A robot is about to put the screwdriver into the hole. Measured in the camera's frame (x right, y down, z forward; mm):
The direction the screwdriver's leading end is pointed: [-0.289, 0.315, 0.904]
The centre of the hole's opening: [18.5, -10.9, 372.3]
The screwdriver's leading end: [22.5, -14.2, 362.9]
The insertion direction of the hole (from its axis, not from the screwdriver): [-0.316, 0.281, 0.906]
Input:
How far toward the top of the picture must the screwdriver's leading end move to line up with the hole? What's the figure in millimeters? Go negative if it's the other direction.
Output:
-0.4

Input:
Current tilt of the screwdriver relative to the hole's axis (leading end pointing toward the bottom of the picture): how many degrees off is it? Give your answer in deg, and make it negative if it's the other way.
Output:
2

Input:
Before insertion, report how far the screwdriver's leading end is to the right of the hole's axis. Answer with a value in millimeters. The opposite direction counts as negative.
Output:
0.6

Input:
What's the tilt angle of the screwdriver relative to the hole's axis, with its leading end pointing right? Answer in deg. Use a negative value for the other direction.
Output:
2
